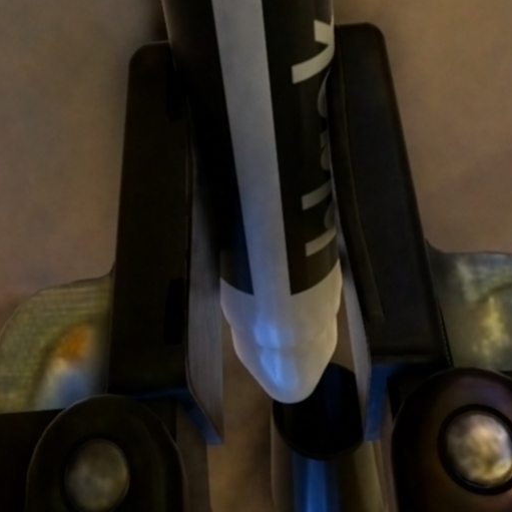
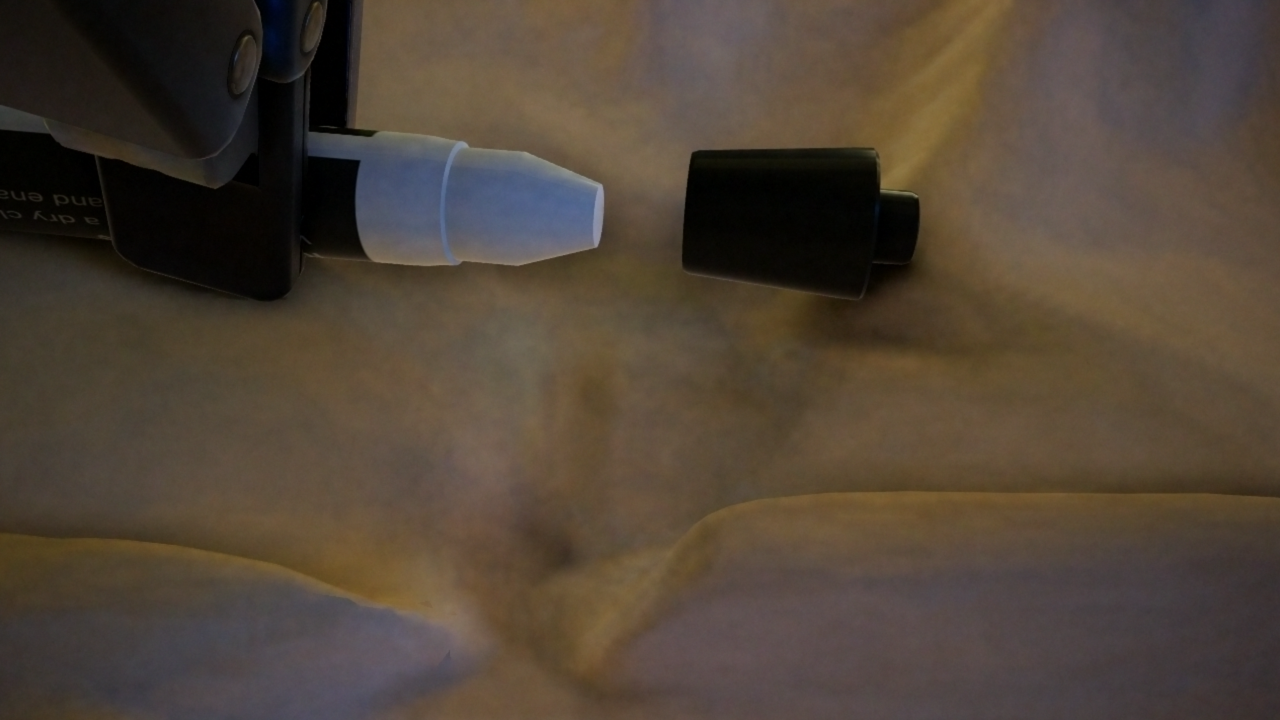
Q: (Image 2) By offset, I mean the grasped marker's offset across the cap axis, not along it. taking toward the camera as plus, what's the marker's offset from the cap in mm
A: +5 mm

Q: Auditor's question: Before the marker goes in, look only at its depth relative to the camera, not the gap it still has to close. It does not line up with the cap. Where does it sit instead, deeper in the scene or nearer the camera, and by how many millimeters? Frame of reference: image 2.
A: Nearer the camera, 5 mm

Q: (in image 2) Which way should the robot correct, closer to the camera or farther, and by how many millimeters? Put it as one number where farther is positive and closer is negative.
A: +5 mm

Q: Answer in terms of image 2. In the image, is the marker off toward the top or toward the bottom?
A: Bottom

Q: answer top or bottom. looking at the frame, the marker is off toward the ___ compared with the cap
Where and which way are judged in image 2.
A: bottom
